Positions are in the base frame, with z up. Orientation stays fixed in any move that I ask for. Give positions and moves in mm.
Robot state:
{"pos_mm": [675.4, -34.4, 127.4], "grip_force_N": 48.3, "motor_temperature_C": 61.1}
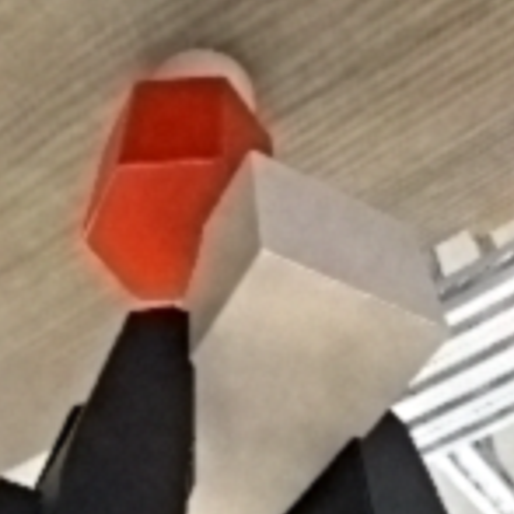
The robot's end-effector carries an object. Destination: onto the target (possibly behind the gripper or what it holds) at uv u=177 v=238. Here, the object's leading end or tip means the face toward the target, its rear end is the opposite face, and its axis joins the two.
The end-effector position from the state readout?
[675.4, -34.4, 127.4]
